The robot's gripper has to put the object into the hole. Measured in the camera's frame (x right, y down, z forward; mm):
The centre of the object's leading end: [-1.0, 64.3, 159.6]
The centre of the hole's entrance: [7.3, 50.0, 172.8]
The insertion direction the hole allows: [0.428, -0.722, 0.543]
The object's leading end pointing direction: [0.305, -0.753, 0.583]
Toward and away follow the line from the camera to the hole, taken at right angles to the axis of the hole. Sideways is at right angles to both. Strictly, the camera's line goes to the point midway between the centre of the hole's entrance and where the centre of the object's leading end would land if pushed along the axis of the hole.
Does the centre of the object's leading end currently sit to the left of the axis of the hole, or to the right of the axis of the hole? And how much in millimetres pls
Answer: Right, 0.6 mm

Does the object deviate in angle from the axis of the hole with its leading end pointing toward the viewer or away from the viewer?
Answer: Away

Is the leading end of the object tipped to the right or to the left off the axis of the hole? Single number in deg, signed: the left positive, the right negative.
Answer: 7.5

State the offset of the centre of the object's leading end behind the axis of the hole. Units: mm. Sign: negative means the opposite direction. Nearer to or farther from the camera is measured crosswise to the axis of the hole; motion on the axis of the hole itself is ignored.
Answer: -2.0
